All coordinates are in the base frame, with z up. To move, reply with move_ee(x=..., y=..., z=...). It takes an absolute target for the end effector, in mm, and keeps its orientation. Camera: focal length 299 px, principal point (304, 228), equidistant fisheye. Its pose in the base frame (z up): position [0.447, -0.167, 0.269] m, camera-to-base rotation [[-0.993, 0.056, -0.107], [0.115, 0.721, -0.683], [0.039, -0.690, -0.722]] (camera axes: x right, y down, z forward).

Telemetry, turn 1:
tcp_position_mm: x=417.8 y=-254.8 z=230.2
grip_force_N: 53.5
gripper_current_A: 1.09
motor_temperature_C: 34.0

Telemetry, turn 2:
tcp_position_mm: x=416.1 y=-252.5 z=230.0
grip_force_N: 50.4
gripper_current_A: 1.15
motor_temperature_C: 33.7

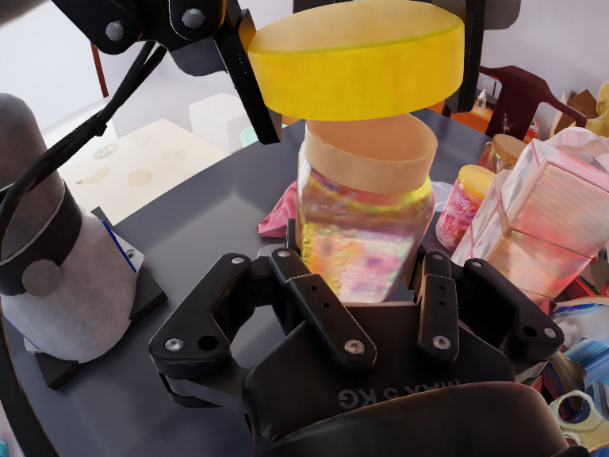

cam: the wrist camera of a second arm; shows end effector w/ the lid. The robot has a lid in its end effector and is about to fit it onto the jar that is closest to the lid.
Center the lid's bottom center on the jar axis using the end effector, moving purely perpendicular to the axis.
move_ee(x=400.7, y=-272.6, z=230.0)
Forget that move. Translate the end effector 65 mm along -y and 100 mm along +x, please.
move_ee(x=516.1, y=-317.5, z=230.0)
